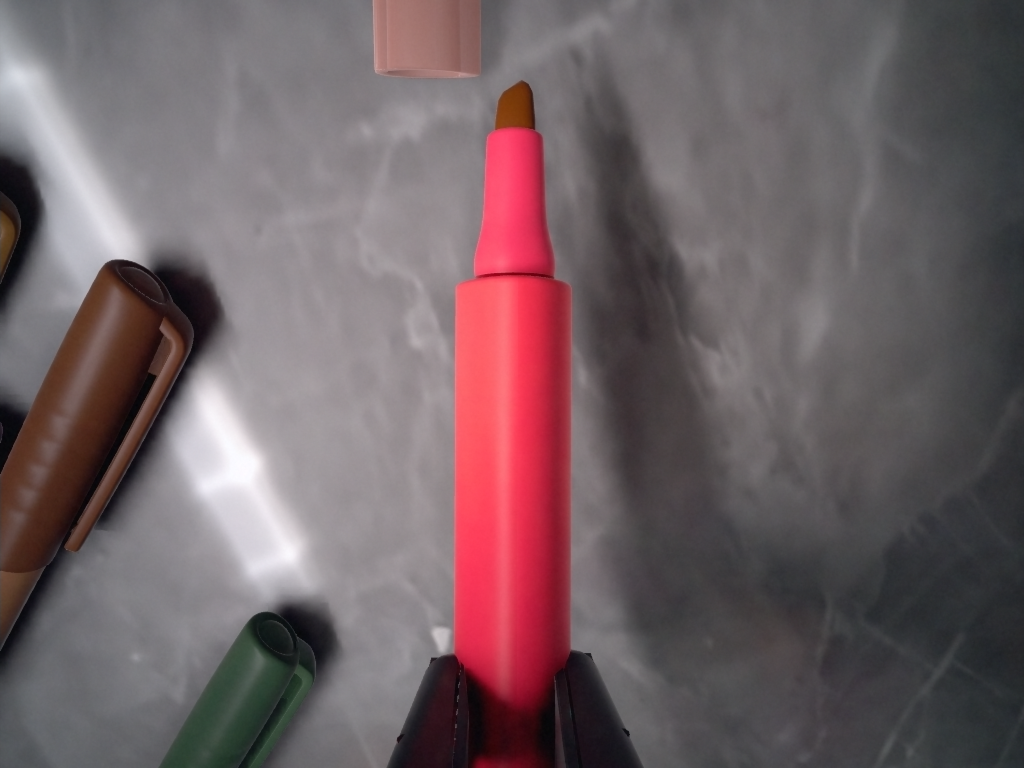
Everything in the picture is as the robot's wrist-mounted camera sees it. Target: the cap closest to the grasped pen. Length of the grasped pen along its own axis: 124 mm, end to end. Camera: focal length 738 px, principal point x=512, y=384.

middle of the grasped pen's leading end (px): x=518, y=80
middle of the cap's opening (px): x=424, y=73
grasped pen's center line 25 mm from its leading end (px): x=517, y=273
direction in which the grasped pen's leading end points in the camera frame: [0.00, -1.00, -0.01]
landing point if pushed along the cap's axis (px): x=519, y=66
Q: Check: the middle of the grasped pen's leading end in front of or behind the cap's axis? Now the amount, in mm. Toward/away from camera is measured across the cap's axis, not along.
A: 14.3 mm in front
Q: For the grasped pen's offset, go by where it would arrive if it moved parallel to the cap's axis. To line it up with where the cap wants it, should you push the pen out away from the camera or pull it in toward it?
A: Push out
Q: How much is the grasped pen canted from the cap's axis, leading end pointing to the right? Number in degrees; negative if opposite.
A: 0
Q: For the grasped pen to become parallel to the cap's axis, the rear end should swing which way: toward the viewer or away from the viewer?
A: away
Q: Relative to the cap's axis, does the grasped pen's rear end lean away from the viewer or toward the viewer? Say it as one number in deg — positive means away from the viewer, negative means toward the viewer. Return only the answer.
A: -18
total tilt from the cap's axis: 18 degrees
